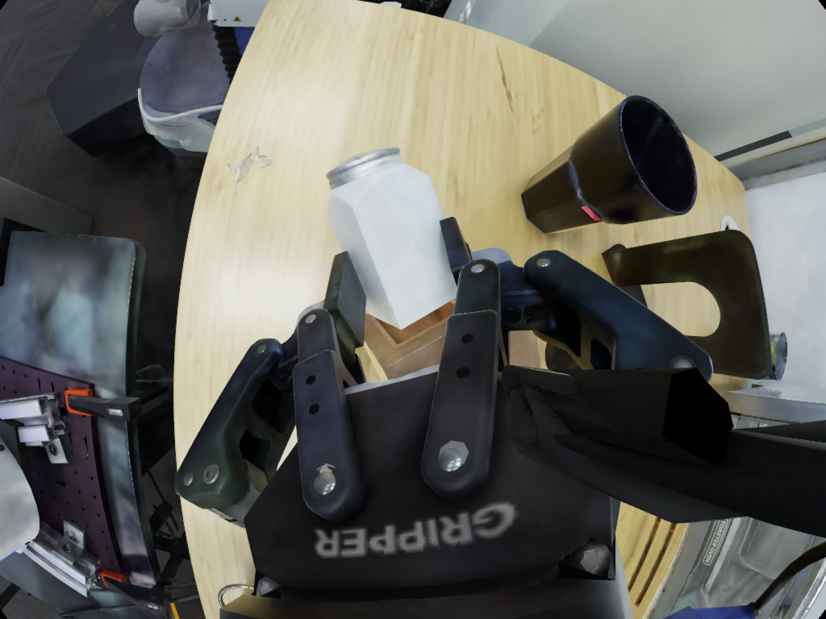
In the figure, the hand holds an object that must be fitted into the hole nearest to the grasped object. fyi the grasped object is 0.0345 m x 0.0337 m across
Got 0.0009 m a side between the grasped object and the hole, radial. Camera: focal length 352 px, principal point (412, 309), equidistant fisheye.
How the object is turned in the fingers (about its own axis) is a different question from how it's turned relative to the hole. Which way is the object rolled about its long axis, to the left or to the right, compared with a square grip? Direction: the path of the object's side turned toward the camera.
right
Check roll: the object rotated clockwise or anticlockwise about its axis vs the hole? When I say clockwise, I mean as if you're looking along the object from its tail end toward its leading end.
anticlockwise
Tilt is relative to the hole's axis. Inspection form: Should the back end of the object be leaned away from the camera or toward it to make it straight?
The back end should be leaned 7° toward the camera.
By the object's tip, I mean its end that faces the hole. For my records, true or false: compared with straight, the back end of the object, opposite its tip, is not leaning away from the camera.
False
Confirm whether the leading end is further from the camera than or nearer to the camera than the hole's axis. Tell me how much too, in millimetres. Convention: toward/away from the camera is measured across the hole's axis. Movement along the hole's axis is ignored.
24 mm nearer
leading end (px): (415, 303)
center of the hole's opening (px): (415, 313)
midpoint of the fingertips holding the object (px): (401, 254)
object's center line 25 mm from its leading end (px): (396, 250)
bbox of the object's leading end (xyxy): [367, 282, 468, 330]
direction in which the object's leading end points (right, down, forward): [0.33, 0.87, 0.36]
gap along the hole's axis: 18 mm
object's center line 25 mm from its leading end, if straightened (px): (396, 252)
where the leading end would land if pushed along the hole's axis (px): (427, 335)
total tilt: 7 deg
